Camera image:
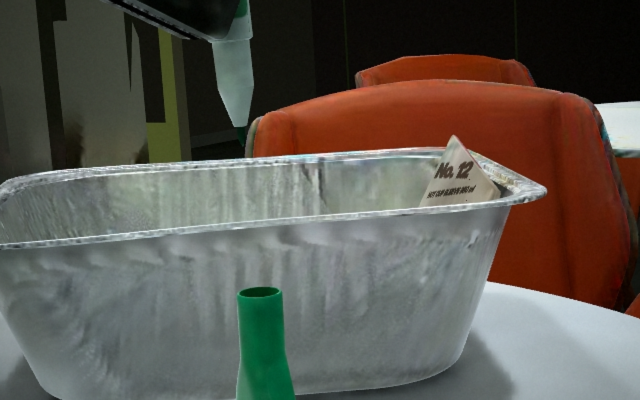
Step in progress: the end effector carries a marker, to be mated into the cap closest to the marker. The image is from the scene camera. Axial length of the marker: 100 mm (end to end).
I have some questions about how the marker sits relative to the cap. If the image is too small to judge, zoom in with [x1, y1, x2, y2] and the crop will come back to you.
[0, 0, 360, 360]
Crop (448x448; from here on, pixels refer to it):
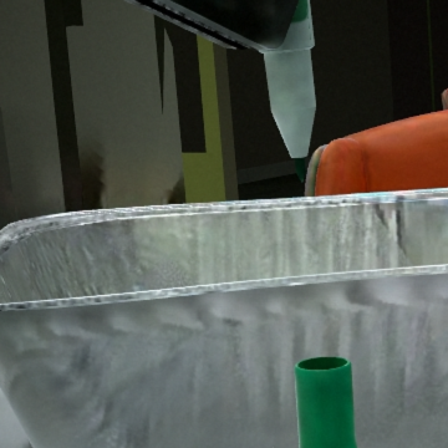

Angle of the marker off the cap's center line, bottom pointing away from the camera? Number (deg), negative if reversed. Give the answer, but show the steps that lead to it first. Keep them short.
If it were straight, the marker would be seen about 83° from end-on
It's seen about 81° from end-on
Its rear end leans 83 - 81 = 2° nearer to the camera, so its bottom points further from the camera
Answer: +2

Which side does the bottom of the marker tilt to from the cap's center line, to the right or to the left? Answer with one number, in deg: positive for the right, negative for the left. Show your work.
Bottom at [302, 183]
20 mm back along its center line: [289, 75]
If it were straight, that would be at [295, 75]
The difference has a component of 5.7 px to the left
At about 5.48 px/mm, that's 5.7 / 5.48 = 1.0 mm
Its rear end leans asin(1.0 / 20) = 3° that way, so its bottom points to the right
Answer: +3

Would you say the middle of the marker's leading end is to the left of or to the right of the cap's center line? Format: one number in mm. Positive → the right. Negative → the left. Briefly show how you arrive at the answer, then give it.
Bottom at [302, 183], cap at [322, 363]
Gap along the axis ≈ 33.9 mm
Pushed straight in, it lands at [313, 360]
Its miss has a component of 8.5 px to the left
Scale that way ≈ 5.3 px/mm
Offset = 8.5 / 5.3 = 1.6 mm
Answer: -1.6

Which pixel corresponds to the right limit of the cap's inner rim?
[347, 361]

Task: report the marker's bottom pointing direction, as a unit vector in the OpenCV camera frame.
[0.10, 0.97, 0.21]
